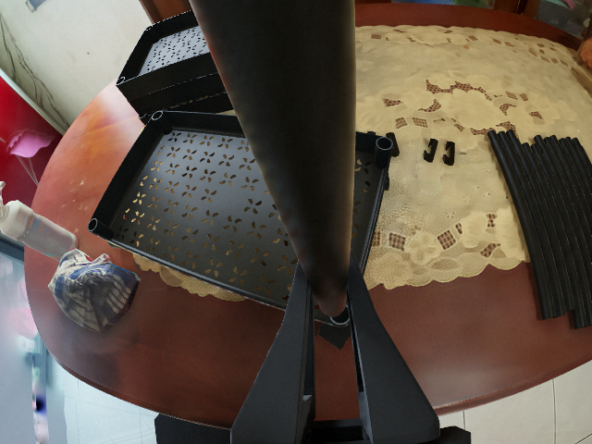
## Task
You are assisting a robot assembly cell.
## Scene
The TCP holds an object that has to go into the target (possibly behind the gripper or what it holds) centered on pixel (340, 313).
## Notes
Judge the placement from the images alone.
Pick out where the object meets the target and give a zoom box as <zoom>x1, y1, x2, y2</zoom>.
<zoom>270, 250, 370, 350</zoom>
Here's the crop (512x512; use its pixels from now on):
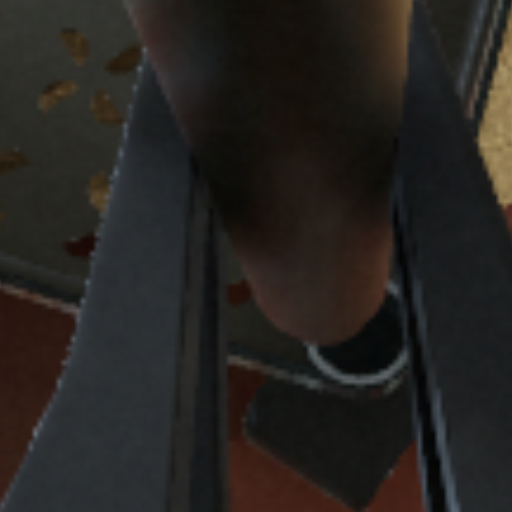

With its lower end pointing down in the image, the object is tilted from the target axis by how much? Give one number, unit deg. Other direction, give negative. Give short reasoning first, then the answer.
Lower end at x=323, y=296
50 mm back along its center line: x=311, y=220
If it were straight, that would be at x=305, y=223
The difference has a component of 2.6 px up in the image
At about 9.56 px/mm, that's 2.6 / 9.56 = 0.3 mm
Its rear end leans asin(0.3 / 50) = 0° that way
=> 0

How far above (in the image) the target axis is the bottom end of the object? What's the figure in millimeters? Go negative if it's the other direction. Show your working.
Lower end at x=323, y=296, target at x=360, y=329
Gap along the axis ≈ 29.3 mm
Pushed straight in, it lands at x=330, y=324
Its miss has a component of 6.0 px up in the image
Scale that way ≈ 6.48 px/mm
Offset = 6.0 / 6.48 = 0.9 mm
=> 0.9

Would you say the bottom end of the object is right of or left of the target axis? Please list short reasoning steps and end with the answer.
Lower end at x=323, y=296, target at x=360, y=329
Gap along the axis ≈ 29.3 mm
Pushed straight in, it lands at x=330, y=324
Its miss has a component of 29.8 px left
Scale that way ≈ 6.62 px/mm
Offset = 29.8 / 6.62 = 4.5 mm
=> left
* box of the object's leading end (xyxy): [272, 246, 374, 346]
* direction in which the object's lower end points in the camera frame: [0.14, 0.42, 0.89]
